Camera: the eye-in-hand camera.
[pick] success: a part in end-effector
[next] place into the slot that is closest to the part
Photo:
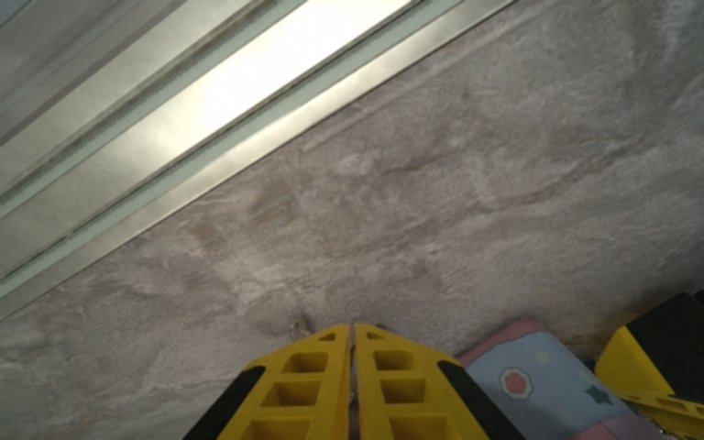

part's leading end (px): (349,400)
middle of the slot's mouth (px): (347,403)
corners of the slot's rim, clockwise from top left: (351,384), (359,388), (343,426), (334,421)
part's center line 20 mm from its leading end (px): (353,366)
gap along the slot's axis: 3 mm
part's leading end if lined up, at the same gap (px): (348,399)
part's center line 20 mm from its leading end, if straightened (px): (353,367)
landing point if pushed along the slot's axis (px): (349,405)
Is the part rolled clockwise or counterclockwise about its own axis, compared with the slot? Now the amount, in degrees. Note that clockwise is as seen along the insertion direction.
12° clockwise
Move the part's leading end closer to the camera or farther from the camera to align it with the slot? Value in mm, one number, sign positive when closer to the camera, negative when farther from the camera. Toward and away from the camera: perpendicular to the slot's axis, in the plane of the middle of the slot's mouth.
-1
